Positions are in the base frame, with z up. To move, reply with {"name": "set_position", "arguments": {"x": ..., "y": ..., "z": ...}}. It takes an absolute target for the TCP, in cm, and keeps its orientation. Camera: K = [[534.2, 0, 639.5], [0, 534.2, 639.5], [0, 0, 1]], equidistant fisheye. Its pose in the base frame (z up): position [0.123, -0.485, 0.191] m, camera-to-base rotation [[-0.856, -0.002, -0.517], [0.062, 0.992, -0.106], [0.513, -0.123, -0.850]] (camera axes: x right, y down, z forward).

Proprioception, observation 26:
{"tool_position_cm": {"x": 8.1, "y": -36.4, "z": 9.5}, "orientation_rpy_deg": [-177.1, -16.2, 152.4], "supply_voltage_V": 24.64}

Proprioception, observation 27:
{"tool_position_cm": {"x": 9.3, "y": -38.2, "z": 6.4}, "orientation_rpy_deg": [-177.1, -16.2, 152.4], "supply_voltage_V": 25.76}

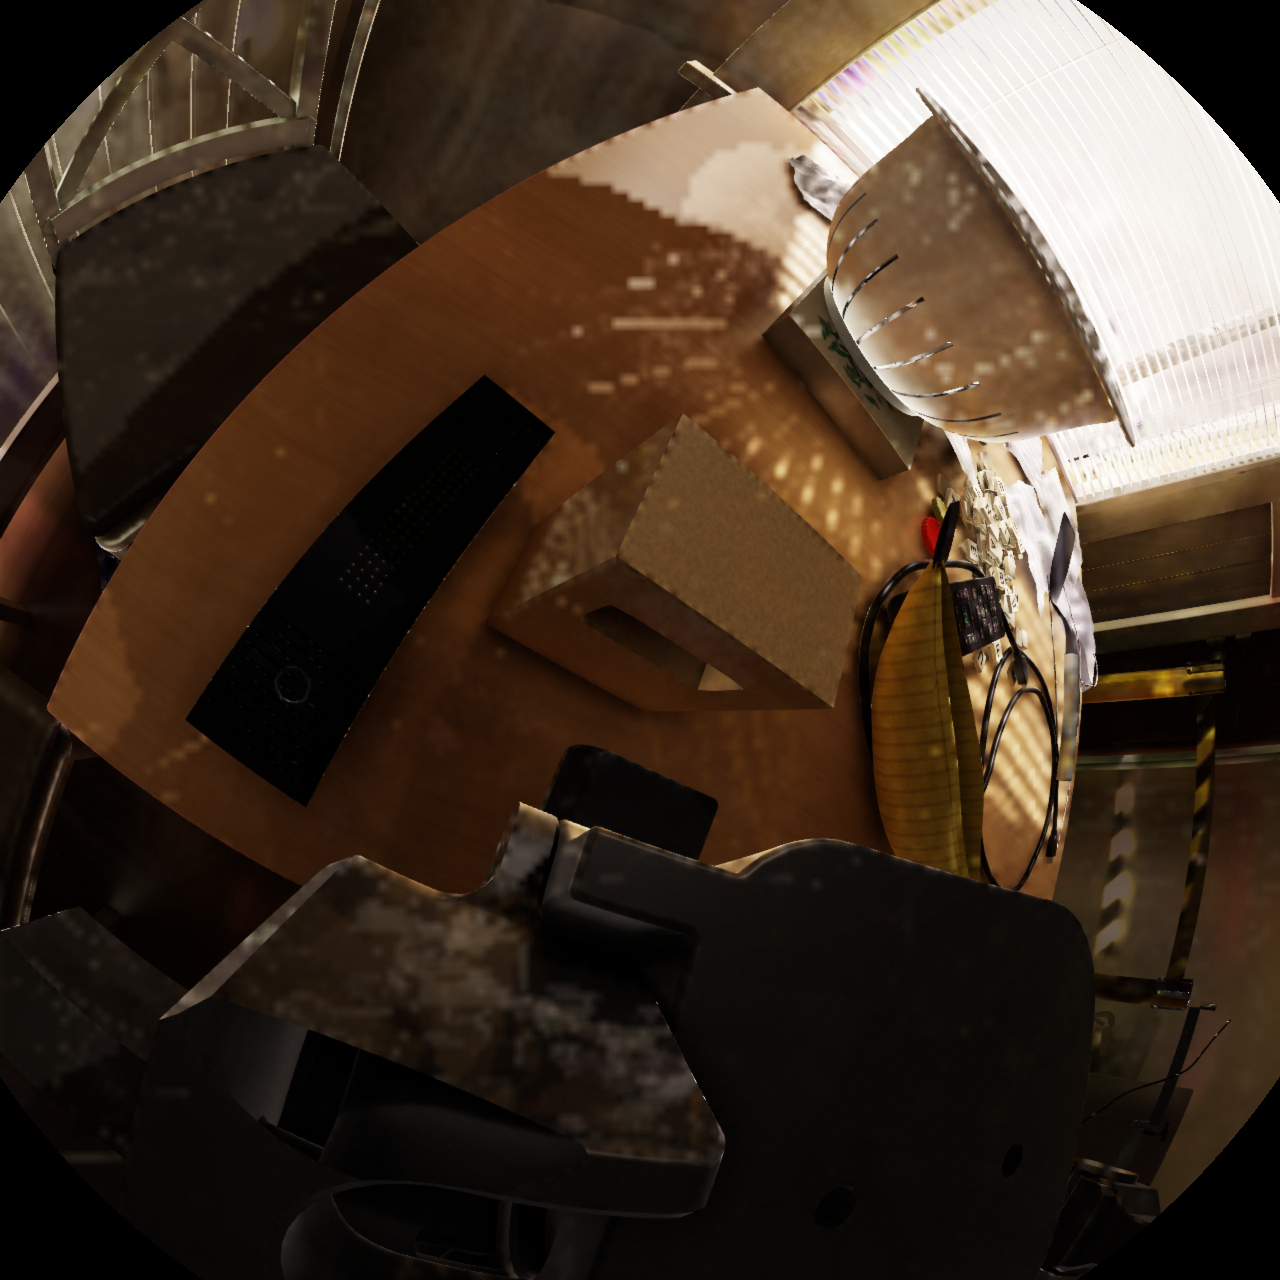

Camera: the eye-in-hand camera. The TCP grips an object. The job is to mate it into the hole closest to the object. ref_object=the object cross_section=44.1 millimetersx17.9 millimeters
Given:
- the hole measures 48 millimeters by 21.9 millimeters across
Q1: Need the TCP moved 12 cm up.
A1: {"name": "set_position", "arguments": {"x": 9.3, "y": -38.2, "z": 18.4}}
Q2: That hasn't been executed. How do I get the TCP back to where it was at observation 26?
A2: {"name": "set_position", "arguments": {"x": 8.1, "y": -36.4, "z": 9.5}}
